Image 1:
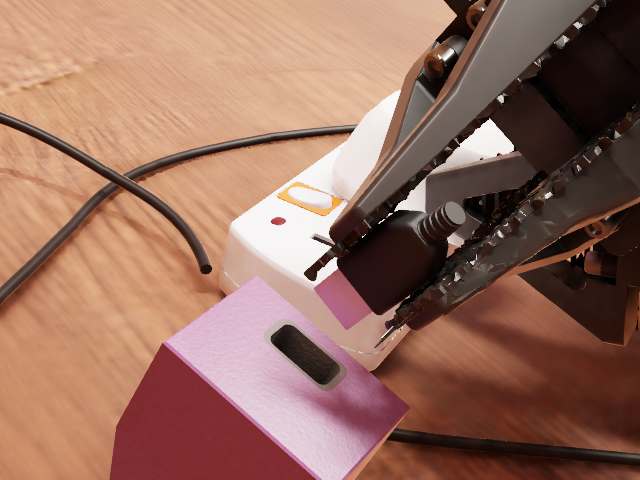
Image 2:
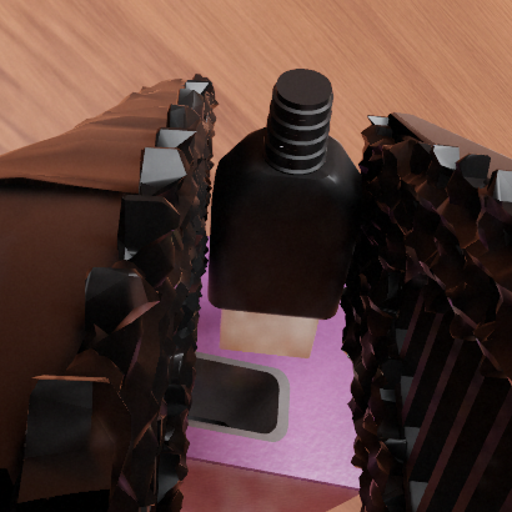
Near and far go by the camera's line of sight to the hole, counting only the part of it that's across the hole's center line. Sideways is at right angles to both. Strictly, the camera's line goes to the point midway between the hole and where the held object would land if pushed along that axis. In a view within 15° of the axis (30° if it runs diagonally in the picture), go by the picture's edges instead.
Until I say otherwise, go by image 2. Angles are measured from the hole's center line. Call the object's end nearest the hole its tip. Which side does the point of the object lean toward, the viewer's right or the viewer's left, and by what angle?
The viewer's right, 13°
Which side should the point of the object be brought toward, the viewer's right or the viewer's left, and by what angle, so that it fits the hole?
The viewer's left, 13°
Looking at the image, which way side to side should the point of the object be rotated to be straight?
Left
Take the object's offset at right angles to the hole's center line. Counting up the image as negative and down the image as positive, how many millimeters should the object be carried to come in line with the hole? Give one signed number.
+1.5 mm
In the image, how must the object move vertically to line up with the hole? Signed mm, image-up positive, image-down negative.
-1.5 mm
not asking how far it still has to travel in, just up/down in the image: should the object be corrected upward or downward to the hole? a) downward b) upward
a
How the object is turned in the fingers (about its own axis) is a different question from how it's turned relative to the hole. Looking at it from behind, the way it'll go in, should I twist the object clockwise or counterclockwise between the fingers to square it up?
counterclockwise
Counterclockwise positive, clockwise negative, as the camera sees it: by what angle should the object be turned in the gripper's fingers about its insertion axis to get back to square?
2°
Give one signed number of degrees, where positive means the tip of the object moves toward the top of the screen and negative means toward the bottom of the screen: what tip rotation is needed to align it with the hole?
8
